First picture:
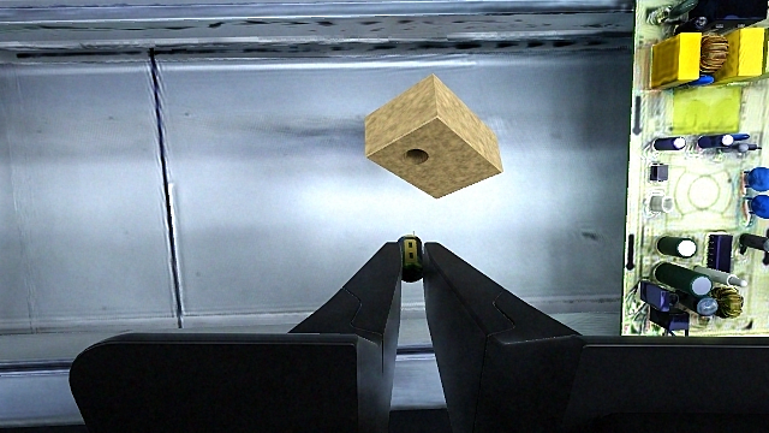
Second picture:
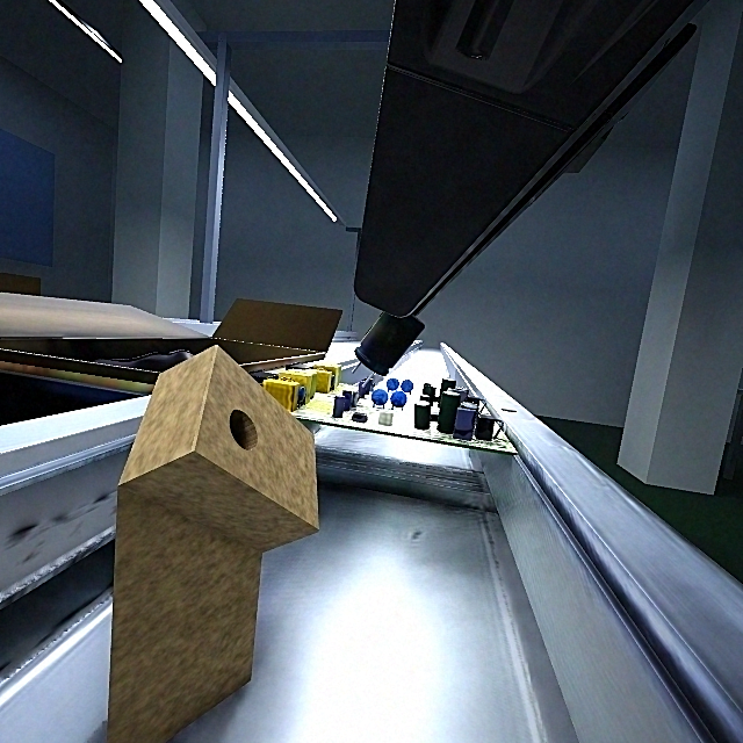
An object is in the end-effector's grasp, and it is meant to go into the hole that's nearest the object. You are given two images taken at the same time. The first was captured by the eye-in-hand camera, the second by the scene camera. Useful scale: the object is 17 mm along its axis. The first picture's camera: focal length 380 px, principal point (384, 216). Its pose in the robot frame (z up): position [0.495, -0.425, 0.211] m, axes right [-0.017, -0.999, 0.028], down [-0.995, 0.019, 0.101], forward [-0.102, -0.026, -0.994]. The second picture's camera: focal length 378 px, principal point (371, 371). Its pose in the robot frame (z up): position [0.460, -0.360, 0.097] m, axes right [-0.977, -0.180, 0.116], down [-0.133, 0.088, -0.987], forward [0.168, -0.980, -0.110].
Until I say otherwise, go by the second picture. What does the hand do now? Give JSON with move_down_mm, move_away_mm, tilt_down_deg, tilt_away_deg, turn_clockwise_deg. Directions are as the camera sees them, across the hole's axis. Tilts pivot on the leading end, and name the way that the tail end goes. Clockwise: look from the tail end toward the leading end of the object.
{"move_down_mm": -0.4, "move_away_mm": 4.0, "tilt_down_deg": 26, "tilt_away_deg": 3, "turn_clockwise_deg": 0}
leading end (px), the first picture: (408, 235)
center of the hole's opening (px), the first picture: (414, 157)
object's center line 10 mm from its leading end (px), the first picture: (409, 256)
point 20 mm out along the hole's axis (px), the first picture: (418, 205)
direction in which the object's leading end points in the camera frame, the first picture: [0.01, -0.61, 0.79]
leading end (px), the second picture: (357, 379)
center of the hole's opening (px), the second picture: (243, 429)
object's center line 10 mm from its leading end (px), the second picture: (387, 342)
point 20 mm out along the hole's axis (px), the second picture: (317, 395)
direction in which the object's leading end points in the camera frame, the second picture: [-0.61, 0.76, 0.23]
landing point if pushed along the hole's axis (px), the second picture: (235, 435)
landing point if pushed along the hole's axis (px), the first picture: (403, 158)
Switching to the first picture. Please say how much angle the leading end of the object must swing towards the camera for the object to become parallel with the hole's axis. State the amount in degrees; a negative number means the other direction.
26
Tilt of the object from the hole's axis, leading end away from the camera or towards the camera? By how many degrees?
26 deg away
